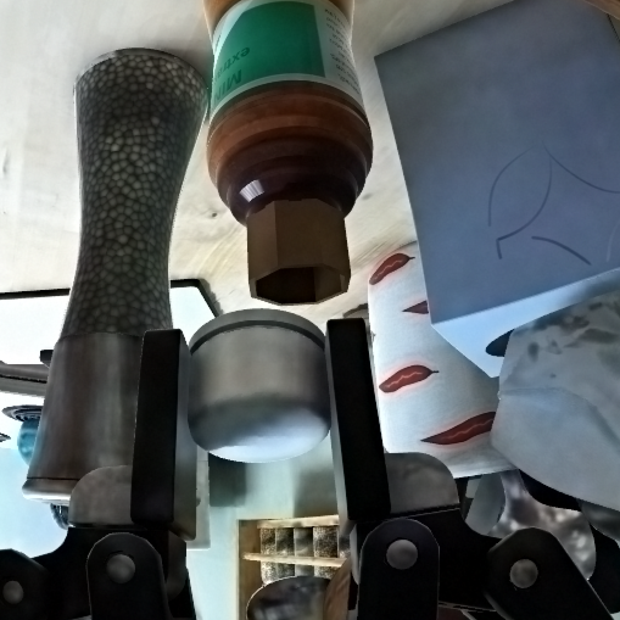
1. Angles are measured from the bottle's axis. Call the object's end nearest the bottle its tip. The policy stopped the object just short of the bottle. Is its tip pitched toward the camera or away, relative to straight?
Its tip is pitched away from the camera.

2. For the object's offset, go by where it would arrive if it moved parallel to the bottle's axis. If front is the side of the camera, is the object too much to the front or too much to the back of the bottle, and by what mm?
Too much to the front, 3.7 mm.

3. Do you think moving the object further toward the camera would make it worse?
Yes

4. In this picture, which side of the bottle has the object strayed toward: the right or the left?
It has strayed toward the left.
